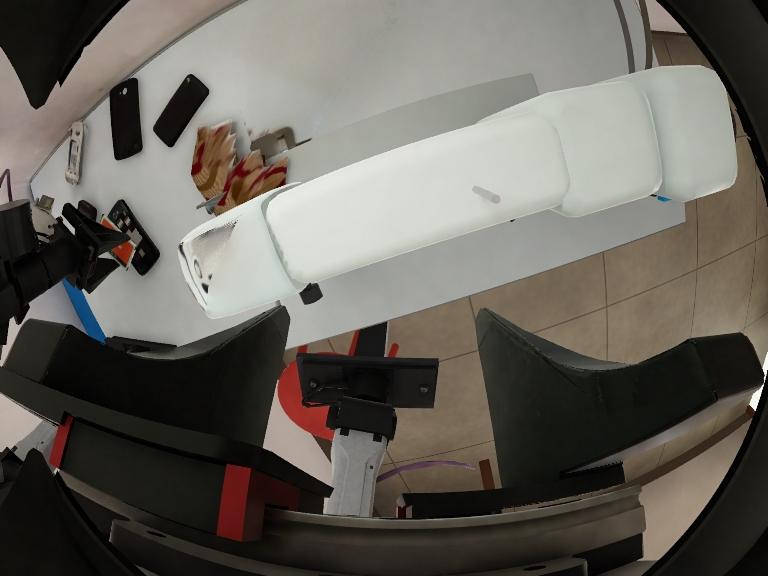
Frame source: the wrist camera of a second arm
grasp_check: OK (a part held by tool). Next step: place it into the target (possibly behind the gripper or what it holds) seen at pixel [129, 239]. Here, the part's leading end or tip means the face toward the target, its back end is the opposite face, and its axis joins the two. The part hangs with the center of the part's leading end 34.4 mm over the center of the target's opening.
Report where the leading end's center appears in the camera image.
[115, 242]
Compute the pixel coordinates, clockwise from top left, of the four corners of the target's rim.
[123, 209], [150, 248], [136, 268], [110, 230]
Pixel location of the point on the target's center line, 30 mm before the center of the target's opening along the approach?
[117, 244]
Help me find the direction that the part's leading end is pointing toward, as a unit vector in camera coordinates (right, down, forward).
[0.00, -0.44, 0.90]
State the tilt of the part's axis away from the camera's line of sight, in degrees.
48 deg
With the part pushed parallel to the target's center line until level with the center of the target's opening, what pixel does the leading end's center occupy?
[128, 236]
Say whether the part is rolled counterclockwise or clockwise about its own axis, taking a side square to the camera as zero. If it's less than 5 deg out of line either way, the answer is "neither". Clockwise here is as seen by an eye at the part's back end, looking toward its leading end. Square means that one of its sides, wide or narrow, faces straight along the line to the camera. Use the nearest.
Counterclockwise
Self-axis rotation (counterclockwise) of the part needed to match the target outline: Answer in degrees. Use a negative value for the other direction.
-11
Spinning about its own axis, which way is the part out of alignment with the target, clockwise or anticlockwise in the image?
It's out anticlockwise.
